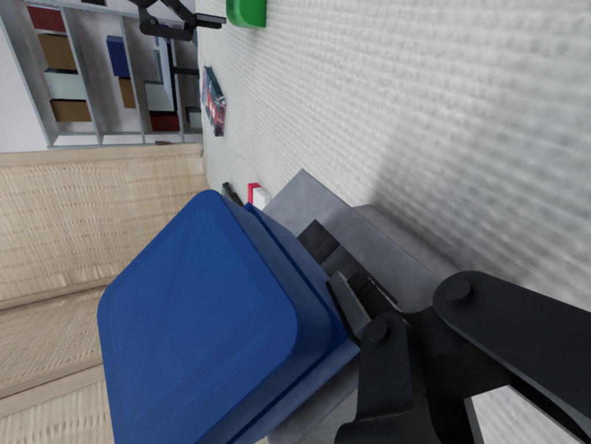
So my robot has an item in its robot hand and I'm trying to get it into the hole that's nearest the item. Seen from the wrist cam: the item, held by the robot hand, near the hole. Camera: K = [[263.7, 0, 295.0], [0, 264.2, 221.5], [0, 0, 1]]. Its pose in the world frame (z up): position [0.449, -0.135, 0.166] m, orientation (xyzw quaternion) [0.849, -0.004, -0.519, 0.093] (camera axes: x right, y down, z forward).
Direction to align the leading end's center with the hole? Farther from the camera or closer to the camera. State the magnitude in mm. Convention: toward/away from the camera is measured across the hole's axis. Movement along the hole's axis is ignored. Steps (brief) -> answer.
Leading end at (278, 322), hole at (303, 298)
Gap along the axis ≈ 7.8 mm
Pushed straight in, it lands at (288, 325)
Its miss has a component of 4.9 px farther from the camera
Scale that way ≈ 1.68 px/mm
Offset = 4.9 / 1.68 = 2.9 mm
=> closer, 2.9 mm
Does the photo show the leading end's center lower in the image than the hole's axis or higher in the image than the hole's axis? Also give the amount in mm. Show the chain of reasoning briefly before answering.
Leading end at (278, 322), hole at (303, 298)
Gap along the axis ≈ 7.8 mm
Pushed straight in, it lands at (288, 325)
Its miss has a component of 30.3 px down in the image
Scale that way ≈ 2.15 px/mm
Offset = 30.3 / 2.15 = 14.1 mm
=> lower, 14.1 mm
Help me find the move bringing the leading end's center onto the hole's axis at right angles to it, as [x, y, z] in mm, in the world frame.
[0.2, 10.9, -9.4]
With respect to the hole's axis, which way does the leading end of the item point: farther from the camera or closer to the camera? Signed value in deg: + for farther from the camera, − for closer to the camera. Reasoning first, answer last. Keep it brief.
Leading end at (278, 322)
50 mm back along its center line: (197, 315)
If it were straight, that would be at (189, 292)
The difference has a component of 15.0 px closer to the camera
At about 1.82 px/mm, that's 15.0 / 1.82 = 8.2 mm
Its back end leans asin(8.2 / 50) = 9° that way, so its leading end points farther from the camera
=> 9
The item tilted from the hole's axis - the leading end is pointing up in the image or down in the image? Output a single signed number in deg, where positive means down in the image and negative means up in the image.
-6
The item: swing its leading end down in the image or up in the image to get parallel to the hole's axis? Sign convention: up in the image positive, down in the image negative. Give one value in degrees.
-6
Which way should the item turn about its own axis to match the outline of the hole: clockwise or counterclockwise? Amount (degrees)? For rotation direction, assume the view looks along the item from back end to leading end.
counterclockwise, 1°
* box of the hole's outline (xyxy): [239, 218, 398, 408]
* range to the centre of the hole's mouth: 13.5 cm
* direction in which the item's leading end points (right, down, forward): [0.45, 0.35, 0.82]
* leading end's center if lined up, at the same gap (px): (294, 294)
